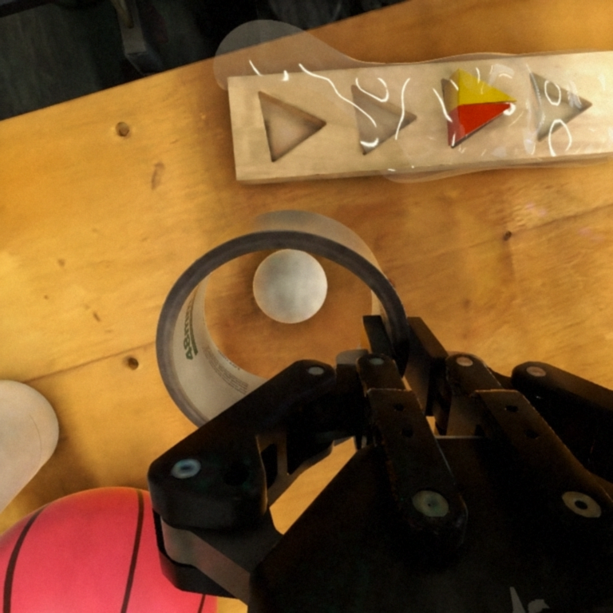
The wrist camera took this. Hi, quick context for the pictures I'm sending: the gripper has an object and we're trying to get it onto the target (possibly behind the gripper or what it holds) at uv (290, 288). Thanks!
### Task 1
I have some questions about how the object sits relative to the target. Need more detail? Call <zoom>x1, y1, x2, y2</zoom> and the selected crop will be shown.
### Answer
<zoom>110, 210, 400, 500</zoom>
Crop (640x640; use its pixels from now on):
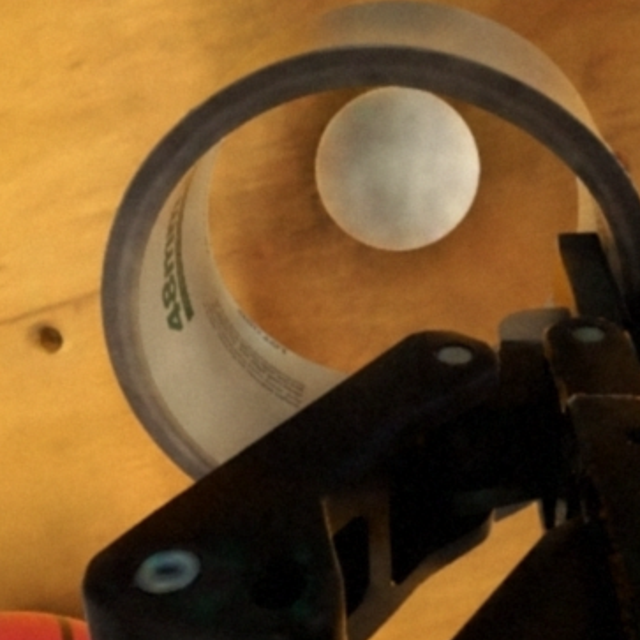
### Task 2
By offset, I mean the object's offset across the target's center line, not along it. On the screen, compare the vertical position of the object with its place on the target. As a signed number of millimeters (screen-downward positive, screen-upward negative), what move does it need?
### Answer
-7.3 mm
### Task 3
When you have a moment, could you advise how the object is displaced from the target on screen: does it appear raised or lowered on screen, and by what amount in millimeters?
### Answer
Lowered, 7.3 mm
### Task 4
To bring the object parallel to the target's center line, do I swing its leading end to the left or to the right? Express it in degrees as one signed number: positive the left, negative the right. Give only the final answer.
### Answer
3
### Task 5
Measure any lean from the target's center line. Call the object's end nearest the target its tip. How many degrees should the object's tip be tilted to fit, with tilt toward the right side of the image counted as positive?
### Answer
-3°
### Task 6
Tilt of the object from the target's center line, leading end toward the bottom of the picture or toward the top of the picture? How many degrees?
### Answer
14° up
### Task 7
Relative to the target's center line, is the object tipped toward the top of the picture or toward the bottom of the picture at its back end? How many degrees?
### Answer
14° down
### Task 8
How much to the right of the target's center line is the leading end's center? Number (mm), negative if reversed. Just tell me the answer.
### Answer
-1.9
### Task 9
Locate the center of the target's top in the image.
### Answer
(398,174)
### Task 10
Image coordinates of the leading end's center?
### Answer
(389,213)
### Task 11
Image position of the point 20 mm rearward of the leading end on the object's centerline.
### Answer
(384,249)
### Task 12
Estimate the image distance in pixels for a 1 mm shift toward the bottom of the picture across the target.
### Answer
4.4
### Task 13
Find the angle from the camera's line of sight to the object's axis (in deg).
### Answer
21
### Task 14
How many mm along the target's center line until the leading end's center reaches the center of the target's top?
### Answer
Can't tell exactly from nearly end-on: roughly 4 to 26 mm. A look from the side would settle it.
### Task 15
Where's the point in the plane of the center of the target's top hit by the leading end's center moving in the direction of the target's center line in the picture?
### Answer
(389,206)
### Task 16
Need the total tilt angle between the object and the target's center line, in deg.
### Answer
14
